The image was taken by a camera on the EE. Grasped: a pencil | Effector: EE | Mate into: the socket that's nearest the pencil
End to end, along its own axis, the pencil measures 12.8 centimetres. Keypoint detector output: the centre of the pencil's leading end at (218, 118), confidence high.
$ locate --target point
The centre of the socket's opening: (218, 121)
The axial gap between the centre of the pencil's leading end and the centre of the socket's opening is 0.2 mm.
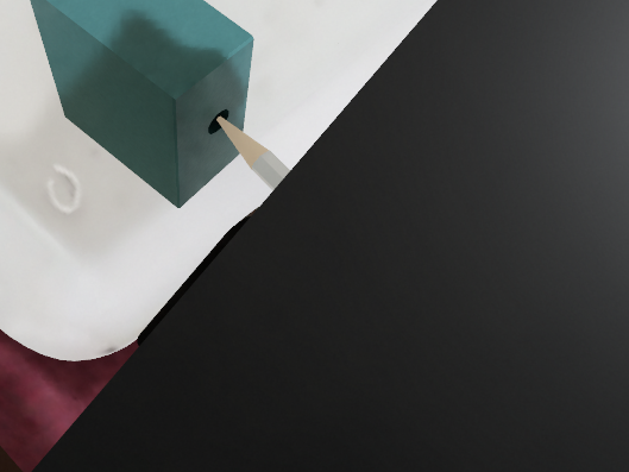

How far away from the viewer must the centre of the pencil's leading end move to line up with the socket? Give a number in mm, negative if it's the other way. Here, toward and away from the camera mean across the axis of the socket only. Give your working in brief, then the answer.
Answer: Leading end at (218, 118), socket at (218, 121)
Gap along the axis ≈ 0.2 mm
Pushed straight in, it lands at (218, 117)
Its miss has a component of 2.9 px toward the viewer
Scale that way ≈ 1.69 px/mm
Offset = 2.9 / 1.69 = 1.7 mm
Answer: 1.7
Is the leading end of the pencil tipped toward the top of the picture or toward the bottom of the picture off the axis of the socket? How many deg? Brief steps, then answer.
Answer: Leading end at (218, 118)
10 mm back along its center line: (248, 148)
If it were straight, that would be at (252, 144)
The difference has a component of 5.5 px toward the bottom of the picture
At about 4.49 px/mm, that's 5.5 / 4.49 = 1.2 mm
Its rear end leans asin(1.2 / 10) = 7° that way, so its leading end points toward the top of the picture
Answer: 7° up
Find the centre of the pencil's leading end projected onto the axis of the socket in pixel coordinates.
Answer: (219, 122)
